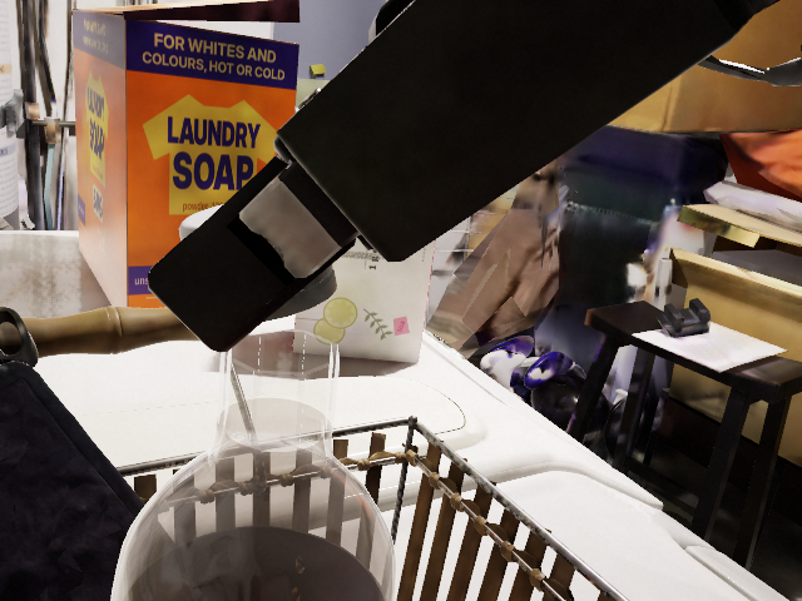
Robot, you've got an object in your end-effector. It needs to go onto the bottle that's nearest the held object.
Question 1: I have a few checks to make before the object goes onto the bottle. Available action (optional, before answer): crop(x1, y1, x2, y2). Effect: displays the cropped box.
crop(140, 200, 420, 480)
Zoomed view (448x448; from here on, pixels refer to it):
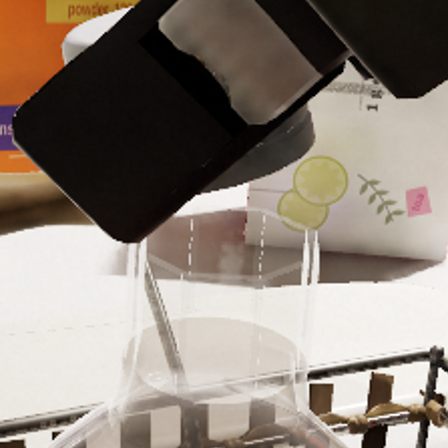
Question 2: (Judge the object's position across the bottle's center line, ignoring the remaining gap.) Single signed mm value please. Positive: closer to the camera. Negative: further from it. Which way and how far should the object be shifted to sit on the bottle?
11.9
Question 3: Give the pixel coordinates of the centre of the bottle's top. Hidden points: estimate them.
(225, 239)
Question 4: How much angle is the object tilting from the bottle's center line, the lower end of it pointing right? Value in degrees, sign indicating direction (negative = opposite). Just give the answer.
+15
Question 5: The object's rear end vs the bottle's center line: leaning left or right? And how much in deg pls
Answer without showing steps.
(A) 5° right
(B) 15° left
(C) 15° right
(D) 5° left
B
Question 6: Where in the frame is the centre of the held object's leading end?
(204, 157)
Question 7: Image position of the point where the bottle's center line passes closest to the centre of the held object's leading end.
(229, 187)
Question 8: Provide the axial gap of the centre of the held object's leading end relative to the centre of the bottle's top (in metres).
0.0074 m
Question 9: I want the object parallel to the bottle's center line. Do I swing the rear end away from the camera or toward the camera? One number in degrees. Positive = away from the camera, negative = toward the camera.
0
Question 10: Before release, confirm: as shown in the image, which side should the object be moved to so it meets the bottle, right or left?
Right
